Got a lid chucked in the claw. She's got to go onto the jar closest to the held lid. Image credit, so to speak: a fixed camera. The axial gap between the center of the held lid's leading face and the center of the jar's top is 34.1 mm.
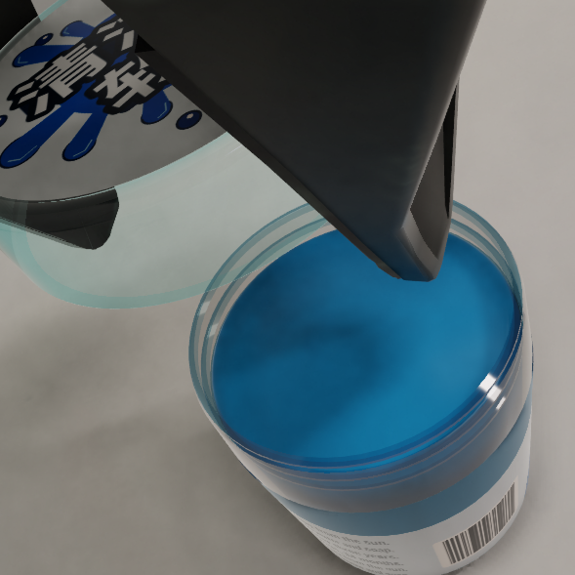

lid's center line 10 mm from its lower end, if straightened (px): (164, 82)
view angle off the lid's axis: 60 degrees
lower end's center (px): (195, 139)

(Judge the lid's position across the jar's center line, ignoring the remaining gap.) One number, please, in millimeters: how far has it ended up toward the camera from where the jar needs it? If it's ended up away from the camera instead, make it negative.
-14.7 mm

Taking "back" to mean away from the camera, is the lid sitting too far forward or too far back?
too far back
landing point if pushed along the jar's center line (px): (270, 279)

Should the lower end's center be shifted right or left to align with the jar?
right

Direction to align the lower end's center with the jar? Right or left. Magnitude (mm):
9.9 mm right
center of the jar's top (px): (341, 307)

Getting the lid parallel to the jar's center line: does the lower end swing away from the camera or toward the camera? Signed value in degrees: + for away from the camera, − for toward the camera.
+1
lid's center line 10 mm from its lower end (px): (163, 82)
